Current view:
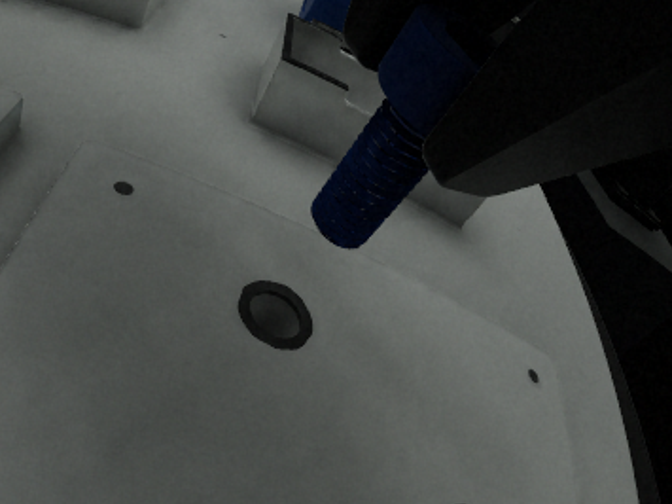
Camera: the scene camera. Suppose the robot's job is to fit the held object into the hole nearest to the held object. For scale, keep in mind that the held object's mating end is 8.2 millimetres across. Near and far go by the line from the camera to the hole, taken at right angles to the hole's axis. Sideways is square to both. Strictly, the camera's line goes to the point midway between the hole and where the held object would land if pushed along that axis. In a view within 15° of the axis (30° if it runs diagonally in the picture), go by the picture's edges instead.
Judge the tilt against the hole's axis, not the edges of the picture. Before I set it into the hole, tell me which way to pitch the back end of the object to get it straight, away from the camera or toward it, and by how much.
Away from the camera by 9°

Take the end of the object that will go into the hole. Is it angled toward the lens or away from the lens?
Away from the lens

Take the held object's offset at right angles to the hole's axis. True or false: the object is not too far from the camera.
True

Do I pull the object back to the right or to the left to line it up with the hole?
right
